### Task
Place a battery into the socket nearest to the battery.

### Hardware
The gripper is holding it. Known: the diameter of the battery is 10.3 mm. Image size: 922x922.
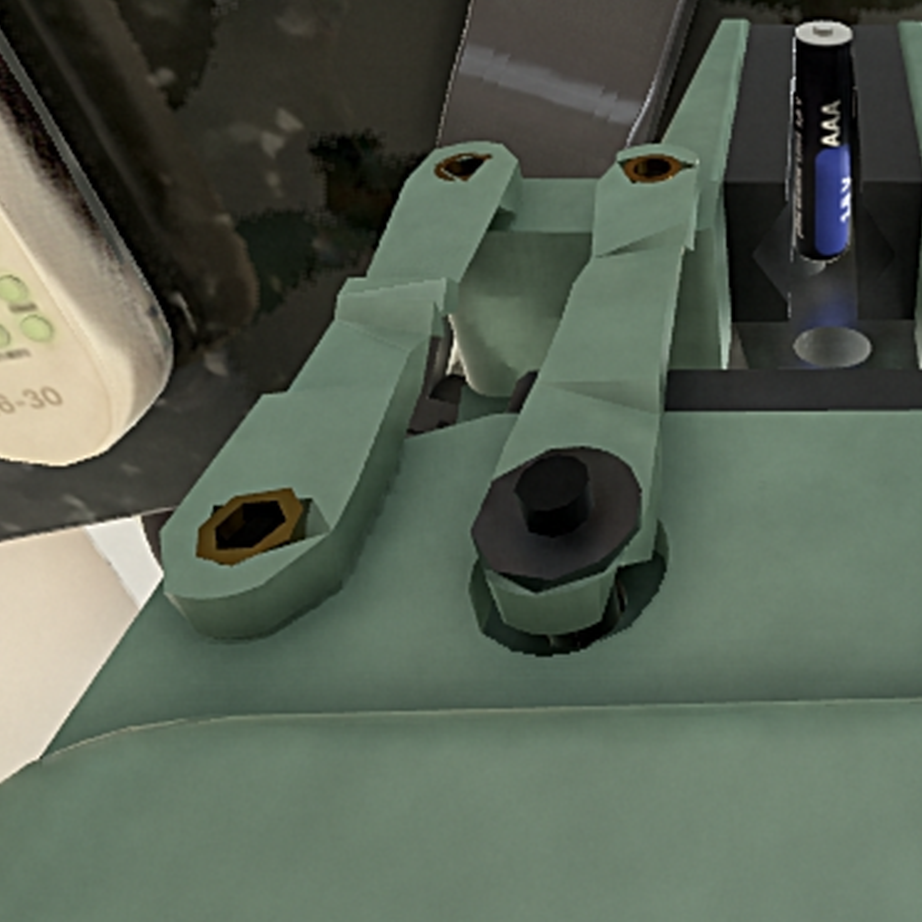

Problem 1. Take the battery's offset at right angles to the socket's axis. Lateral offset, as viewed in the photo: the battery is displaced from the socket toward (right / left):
Right

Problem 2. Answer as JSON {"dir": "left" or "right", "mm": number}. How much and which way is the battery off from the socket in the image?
{"dir": "right", "mm": 5.3}

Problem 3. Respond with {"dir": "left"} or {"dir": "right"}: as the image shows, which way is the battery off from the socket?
{"dir": "right"}

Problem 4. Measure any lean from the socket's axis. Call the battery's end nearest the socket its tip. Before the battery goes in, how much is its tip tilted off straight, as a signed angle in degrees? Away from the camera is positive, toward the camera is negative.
+10°

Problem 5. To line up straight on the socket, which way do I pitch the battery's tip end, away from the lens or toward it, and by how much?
Toward the lens, 10°

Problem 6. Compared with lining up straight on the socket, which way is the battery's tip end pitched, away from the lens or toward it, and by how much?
Away from the lens, 10°
